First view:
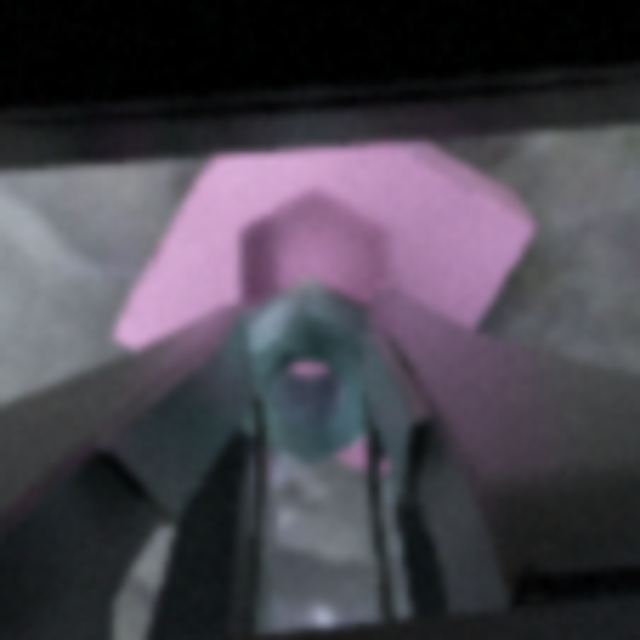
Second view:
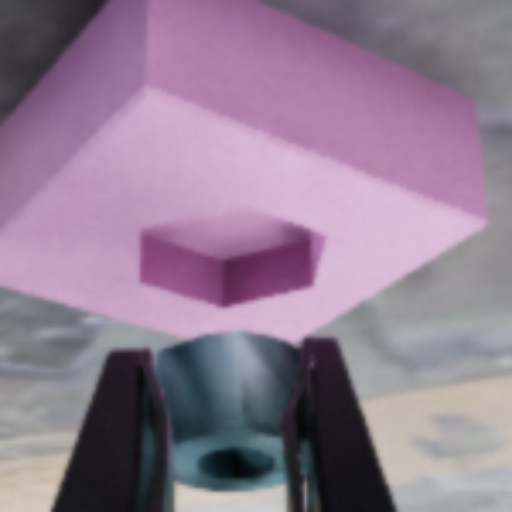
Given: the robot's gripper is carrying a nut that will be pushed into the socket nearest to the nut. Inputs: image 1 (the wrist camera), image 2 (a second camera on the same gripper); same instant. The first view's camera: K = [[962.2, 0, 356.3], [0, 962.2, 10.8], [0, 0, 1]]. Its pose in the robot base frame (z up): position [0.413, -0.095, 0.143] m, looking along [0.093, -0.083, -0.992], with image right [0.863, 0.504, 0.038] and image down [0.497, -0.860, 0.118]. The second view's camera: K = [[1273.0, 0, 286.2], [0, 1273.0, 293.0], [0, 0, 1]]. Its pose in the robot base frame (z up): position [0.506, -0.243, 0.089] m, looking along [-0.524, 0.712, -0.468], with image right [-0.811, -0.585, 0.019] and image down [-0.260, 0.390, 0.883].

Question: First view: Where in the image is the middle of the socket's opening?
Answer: (312, 272)
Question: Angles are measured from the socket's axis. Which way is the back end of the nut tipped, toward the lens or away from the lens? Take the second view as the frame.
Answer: Toward the lens
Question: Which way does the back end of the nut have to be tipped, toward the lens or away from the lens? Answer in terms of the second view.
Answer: Away from the lens
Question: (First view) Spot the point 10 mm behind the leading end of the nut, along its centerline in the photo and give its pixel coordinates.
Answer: (307, 390)
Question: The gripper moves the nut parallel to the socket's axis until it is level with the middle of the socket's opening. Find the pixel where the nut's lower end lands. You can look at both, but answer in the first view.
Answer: (311, 294)
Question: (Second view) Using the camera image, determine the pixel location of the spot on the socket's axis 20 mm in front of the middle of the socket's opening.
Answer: (230, 426)
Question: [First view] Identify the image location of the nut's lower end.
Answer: (310, 344)
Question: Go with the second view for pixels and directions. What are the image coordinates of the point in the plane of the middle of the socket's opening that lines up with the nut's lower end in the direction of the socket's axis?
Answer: (233, 245)
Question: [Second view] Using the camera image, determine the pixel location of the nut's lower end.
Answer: (233, 366)
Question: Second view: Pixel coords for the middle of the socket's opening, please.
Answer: (230, 259)
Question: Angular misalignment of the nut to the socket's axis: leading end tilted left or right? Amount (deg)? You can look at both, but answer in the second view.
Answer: 1 deg left
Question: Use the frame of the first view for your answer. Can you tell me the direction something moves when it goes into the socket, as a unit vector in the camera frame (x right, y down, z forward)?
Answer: [-0.04, -0.12, 0.99]
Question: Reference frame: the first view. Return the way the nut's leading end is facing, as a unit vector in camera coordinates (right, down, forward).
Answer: [-0.03, -0.16, 0.99]
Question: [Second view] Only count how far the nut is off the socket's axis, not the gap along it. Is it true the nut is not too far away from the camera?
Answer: Yes
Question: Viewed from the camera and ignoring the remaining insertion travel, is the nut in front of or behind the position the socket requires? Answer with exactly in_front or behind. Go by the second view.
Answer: in_front
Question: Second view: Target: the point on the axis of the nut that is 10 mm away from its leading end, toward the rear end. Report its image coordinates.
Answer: (235, 454)
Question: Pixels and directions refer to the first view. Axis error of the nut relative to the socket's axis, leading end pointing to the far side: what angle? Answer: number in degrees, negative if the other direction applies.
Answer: -3
